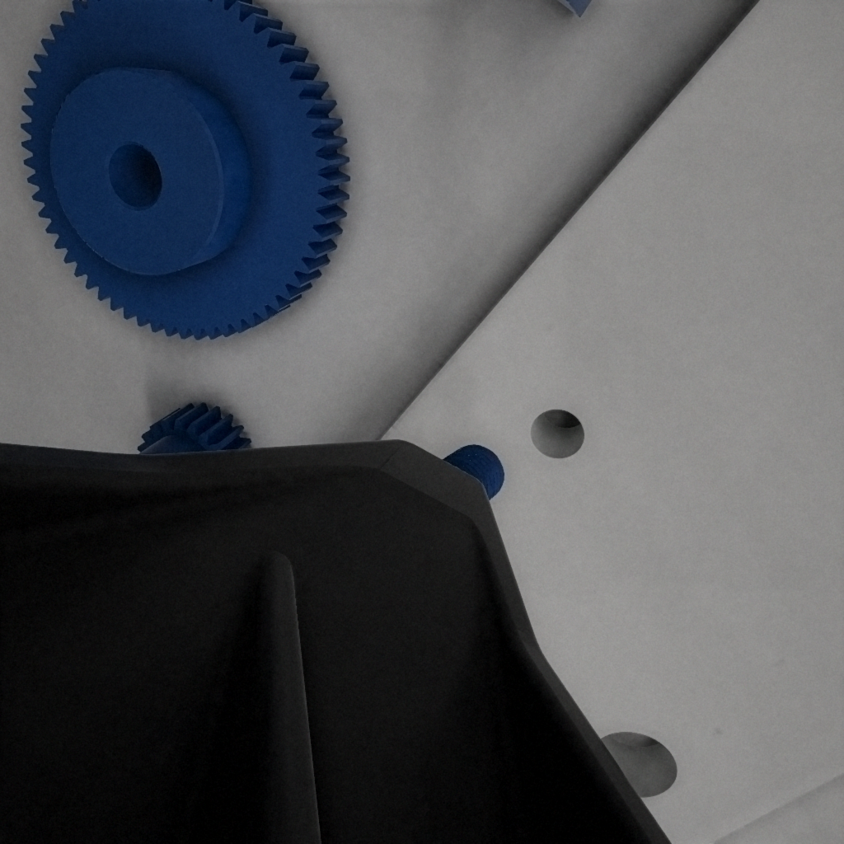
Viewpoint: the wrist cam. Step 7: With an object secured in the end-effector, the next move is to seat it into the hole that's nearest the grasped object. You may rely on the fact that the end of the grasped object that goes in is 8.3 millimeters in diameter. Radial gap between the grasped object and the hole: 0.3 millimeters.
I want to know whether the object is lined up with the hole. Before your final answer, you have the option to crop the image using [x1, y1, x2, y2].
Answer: [460, 310, 680, 530]
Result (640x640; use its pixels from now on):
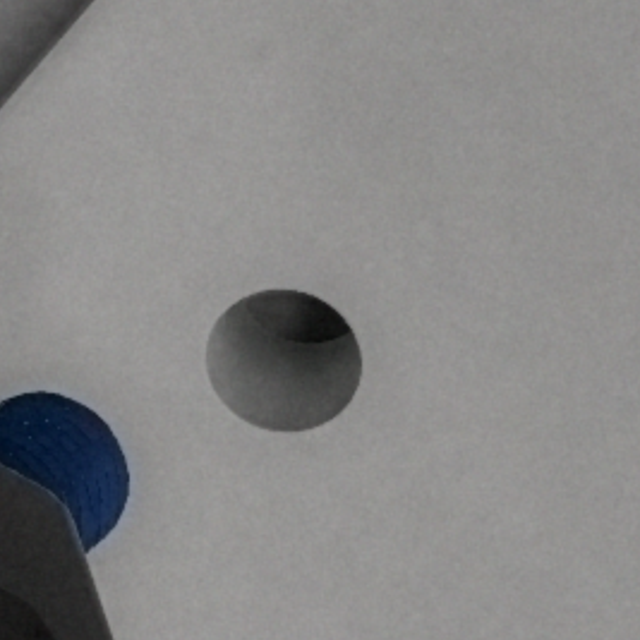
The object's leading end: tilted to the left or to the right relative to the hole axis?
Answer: right
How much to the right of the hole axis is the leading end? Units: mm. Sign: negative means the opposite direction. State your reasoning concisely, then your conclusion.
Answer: Leading end at (49, 471), hole at (282, 362)
Gap along the axis ≈ 26.9 mm
Pushed straight in, it lands at (145, 279)
Its miss has a component of 158.0 px to the left
Scale that way ≈ 16.96 px/mm
Offset = 158.0 / 16.96 = 9.3 mm
=> -9.3
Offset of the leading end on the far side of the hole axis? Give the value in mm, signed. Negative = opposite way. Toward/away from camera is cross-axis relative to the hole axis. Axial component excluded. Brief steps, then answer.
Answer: Leading end at (49, 471), hole at (282, 362)
Gap along the axis ≈ 26.9 mm
Pushed straight in, it lands at (145, 279)
Its miss has a component of 27.7 px nearer to the camera
Scale that way ≈ 15.49 px/mm
Offset = 27.7 / 15.49 = 1.8 mm
=> -1.8
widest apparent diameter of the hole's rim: 154 px
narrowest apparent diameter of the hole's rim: 138 px
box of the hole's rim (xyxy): [207, 291, 359, 431]
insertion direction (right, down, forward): [0.28, -0.37, 0.89]
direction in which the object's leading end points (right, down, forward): [0.44, -0.22, 0.87]
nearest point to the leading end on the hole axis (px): (217, 574)
